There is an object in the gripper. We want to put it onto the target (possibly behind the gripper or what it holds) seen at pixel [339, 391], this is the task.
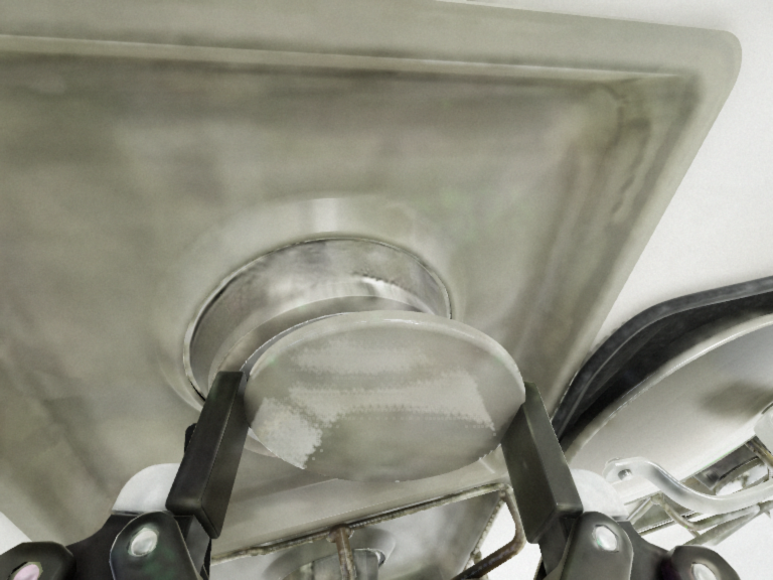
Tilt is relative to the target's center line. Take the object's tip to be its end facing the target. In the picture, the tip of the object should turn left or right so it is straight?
left
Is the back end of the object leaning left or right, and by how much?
Left, 15°
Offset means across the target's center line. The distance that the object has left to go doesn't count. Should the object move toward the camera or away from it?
away
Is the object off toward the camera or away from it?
toward
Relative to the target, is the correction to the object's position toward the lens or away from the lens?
Away from the lens
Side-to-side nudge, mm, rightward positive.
-12 mm
